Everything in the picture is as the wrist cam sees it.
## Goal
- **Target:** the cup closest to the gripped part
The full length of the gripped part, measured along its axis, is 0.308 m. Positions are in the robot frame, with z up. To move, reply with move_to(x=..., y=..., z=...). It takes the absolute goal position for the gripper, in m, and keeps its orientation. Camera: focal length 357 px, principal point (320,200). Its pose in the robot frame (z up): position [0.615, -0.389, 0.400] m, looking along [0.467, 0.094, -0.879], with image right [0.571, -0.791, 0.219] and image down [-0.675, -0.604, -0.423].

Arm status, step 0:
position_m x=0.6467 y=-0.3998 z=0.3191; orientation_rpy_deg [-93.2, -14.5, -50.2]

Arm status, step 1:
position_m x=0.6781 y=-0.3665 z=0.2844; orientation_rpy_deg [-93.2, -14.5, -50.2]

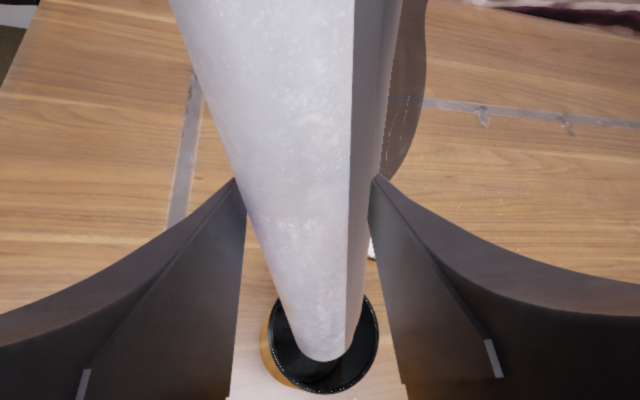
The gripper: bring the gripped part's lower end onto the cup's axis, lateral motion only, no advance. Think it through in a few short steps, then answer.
Now at x=0.6781 y=-0.3665 z=0.2844
Move by x=0.0035 y=-0.0023 z=0.0000
x: 0.6781 + 0.0035 = 0.6816
y: -0.3665 - 0.0023 = -0.3688
z: 0.2844 + 0.0000 = 0.2844
Answer: move_to(x=0.6816, y=-0.3688, z=0.2844)

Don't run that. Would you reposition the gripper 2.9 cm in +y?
move_to(x=0.6781, y=-0.3375, z=0.2844)

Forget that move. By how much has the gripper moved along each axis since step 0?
x=0.0314 y=0.0333 z=-0.0347
